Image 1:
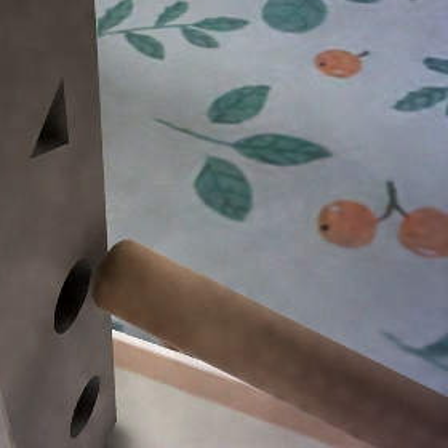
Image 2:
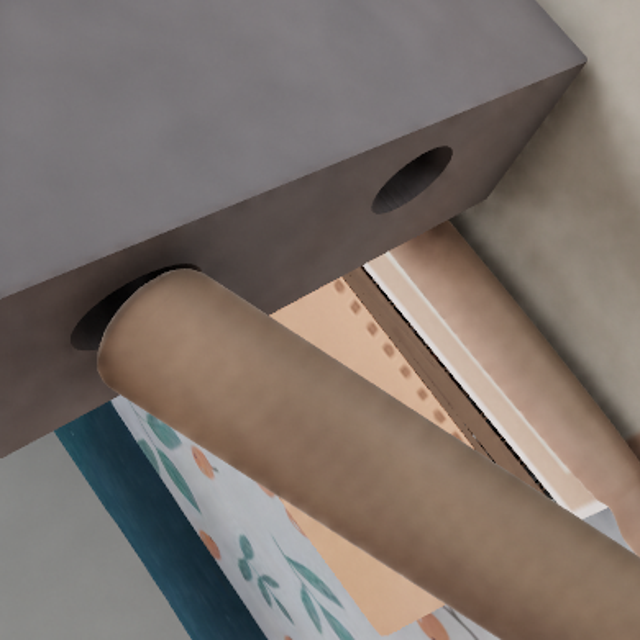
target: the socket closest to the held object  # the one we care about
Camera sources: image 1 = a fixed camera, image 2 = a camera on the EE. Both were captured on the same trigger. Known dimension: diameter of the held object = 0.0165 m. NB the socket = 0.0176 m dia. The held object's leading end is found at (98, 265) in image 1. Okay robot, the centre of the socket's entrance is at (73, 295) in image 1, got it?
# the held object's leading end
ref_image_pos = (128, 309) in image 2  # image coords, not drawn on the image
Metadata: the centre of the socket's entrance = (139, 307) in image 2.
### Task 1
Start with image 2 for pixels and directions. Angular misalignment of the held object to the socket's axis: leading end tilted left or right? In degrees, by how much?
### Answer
Left, 19°

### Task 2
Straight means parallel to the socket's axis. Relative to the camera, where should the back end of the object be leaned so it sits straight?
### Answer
Toward the camera

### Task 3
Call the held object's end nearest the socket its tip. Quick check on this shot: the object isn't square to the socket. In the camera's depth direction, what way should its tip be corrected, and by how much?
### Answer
Away from the camera, 2°

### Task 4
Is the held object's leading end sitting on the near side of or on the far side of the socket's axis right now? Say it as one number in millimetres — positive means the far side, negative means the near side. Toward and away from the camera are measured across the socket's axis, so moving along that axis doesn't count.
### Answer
-8.1

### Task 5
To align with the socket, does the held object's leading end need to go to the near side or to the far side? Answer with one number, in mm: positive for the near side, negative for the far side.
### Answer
-8.1

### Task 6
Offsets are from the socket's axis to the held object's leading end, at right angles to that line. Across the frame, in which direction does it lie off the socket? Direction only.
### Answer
left
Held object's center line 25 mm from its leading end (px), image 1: (202, 318)
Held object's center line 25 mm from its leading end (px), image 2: (304, 423)
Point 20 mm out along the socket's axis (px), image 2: (228, 428)
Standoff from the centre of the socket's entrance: 2.7 mm
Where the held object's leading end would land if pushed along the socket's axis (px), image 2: (116, 292)
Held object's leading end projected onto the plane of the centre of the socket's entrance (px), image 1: (87, 261)
